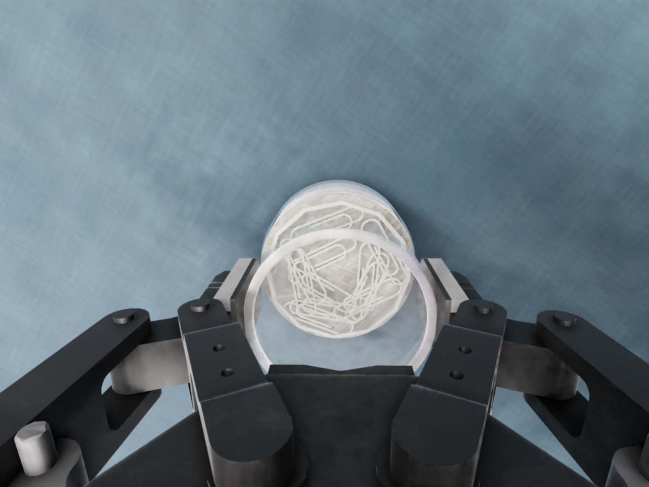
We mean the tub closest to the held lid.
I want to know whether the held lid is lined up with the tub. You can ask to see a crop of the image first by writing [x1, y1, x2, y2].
[250, 190, 530, 470]
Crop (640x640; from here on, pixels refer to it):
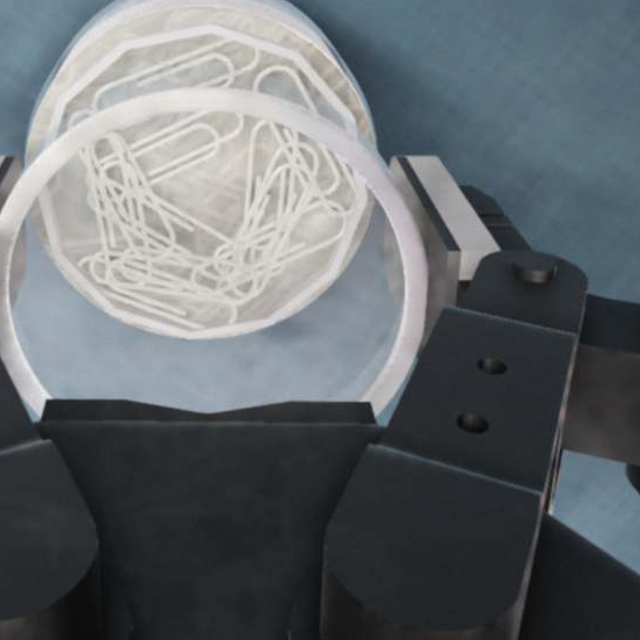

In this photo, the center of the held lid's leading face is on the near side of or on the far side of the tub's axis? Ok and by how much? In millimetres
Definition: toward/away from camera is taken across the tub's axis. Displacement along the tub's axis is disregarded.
Far side, 6 mm

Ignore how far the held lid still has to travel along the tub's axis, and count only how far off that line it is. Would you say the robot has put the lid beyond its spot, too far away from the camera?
Yes

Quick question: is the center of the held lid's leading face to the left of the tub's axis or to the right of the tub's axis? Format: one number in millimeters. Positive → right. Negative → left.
0

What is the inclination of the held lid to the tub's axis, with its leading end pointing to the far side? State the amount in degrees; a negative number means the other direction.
-2

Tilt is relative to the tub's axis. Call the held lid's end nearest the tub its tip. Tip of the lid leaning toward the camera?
Yes

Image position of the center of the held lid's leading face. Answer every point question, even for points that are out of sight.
(205, 263)

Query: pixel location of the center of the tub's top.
(200, 189)

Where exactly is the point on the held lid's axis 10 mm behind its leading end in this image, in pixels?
(205, 295)

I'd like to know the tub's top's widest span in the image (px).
333 px

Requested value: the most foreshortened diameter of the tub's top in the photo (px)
308 px

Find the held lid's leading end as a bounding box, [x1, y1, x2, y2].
[3, 67, 410, 435]

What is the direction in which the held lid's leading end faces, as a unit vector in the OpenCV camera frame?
[0.03, -0.31, 0.95]

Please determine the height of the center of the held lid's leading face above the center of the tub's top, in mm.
15 mm

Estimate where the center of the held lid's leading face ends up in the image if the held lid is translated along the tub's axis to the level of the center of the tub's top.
(204, 224)

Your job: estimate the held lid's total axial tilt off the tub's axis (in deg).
2°
